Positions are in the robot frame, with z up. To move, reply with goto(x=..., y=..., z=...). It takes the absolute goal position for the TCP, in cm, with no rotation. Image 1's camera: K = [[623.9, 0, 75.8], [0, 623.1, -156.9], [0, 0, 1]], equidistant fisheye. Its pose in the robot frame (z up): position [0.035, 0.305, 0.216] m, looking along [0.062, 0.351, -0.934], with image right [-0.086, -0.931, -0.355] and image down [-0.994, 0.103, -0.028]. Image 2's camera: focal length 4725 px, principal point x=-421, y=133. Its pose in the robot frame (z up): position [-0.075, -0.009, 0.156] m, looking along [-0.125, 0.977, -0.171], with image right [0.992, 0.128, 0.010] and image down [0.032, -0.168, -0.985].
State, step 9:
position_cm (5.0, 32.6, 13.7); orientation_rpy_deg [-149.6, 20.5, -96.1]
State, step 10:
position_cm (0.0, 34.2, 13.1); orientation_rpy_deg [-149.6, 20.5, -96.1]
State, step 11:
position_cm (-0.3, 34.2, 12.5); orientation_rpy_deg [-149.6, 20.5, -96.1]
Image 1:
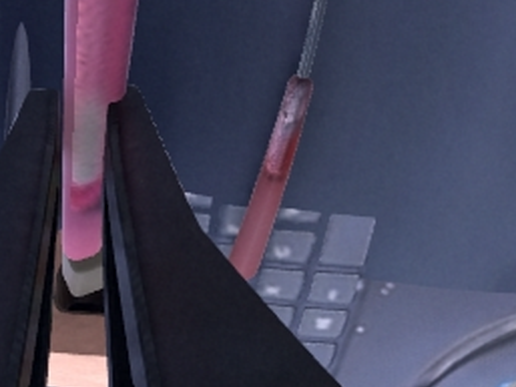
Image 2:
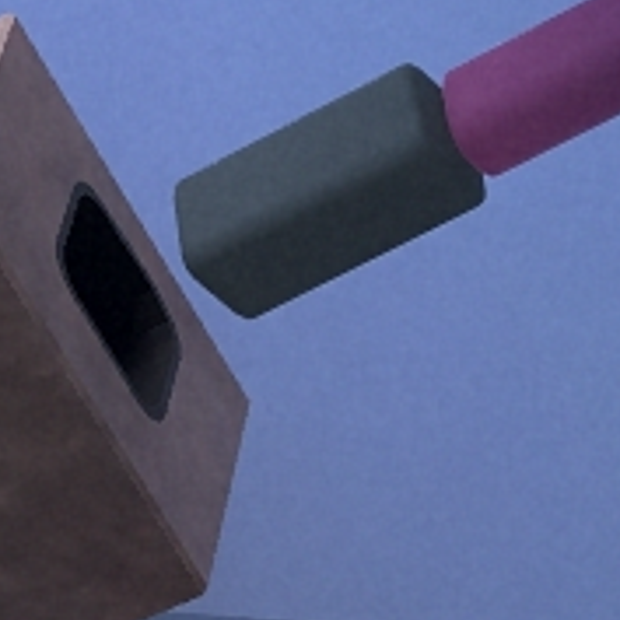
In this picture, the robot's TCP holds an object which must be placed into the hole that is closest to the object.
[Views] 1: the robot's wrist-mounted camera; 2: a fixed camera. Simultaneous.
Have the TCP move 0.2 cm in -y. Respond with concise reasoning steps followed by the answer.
Now at (-0.3, 34.2, 12.5)
Move by (0.0, -0.2, 0.0)
x: -0.3 + 0.0 = -0.3
y: 34.2 - 0.2 = 34.0
z: 12.5 + 0.0 = 12.5
Answer: goto(x=-0.3, y=34.0, z=12.5)

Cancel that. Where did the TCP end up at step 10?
(0.0, 34.2, 13.1)
